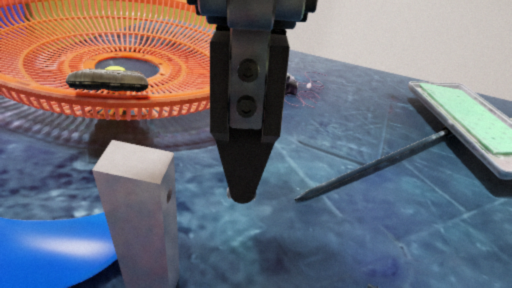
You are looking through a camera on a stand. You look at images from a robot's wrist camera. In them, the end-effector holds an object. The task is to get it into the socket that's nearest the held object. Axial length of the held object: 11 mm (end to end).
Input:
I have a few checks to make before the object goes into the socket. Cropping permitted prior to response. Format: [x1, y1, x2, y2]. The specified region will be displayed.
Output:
[150, 110, 290, 250]
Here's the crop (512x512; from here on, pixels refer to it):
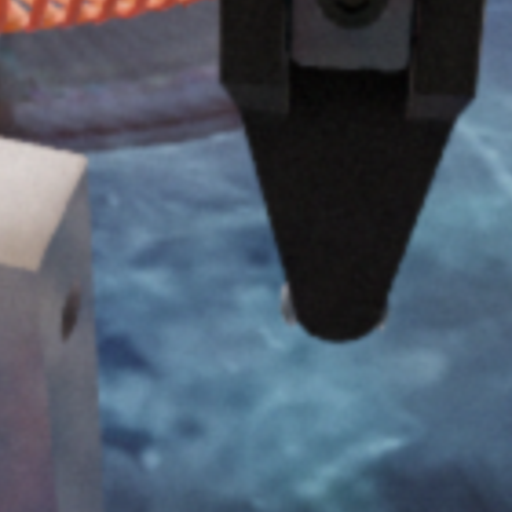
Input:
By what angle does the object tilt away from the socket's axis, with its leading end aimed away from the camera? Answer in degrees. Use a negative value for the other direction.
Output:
-1
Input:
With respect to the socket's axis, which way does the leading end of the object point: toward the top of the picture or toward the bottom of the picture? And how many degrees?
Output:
up, 2°
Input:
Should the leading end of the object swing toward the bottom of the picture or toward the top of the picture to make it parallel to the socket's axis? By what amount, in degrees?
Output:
down, 2°
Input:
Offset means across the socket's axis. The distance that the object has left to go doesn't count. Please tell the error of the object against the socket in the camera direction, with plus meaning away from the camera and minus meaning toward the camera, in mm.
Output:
-8.7 mm
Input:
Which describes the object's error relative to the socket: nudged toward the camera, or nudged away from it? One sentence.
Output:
It's nudged toward the camera.
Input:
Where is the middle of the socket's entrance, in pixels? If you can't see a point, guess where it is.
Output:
(71, 309)
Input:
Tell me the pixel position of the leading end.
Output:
(281, 290)
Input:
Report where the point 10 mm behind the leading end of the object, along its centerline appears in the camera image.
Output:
(380, 313)
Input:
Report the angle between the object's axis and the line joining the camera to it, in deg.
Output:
86°
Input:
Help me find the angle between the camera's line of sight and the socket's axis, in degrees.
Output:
77°
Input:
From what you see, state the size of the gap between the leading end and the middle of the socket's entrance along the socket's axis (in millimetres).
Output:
21.9 mm
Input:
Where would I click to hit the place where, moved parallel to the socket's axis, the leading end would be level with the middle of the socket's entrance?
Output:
(66, 245)
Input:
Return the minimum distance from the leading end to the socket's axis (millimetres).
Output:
10.7 mm
